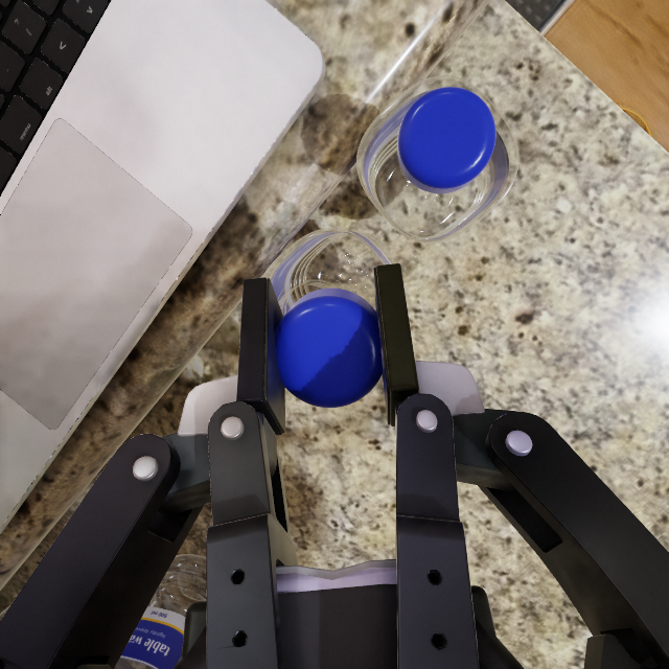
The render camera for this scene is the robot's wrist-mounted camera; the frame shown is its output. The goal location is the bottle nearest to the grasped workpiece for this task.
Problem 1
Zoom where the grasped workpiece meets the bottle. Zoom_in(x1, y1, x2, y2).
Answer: zoom_in(160, 230, 420, 490)
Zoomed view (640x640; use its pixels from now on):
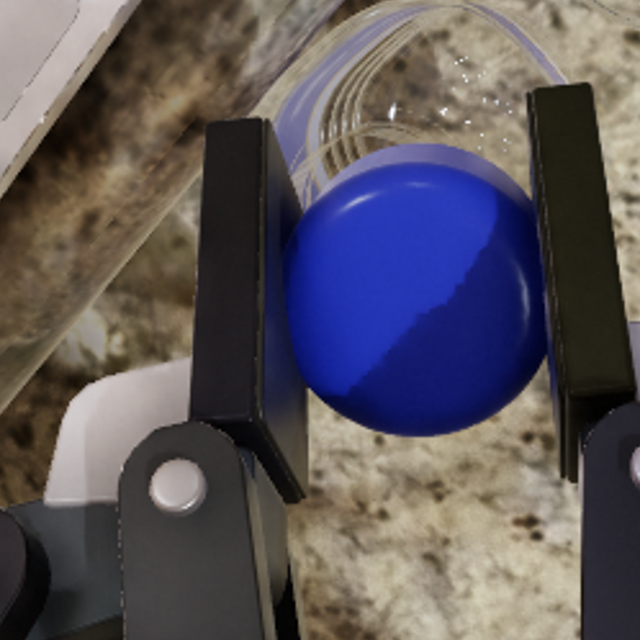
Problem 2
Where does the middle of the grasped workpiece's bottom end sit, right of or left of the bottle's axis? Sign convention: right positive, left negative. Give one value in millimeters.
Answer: 13.5
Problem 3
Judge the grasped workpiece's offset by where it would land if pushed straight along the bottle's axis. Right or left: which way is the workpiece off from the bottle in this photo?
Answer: It's off to the right.
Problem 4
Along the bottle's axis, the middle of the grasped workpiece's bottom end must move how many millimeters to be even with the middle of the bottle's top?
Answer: Can't tell exactly from nearly end-on: probably 17 to 36 mm. A look from the side would settle it.
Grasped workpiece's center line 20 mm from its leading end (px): (413, 311)
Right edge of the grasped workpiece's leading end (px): (552, 272)
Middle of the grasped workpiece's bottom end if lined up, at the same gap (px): (314, 263)
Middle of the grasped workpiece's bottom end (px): (423, 271)
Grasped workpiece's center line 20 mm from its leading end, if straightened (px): (395, 310)
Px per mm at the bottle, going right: 6.6
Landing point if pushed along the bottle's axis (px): (454, 227)
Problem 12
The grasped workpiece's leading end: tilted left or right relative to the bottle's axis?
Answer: Left
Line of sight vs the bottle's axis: 14.8 deg
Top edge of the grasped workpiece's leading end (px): (423, 142)
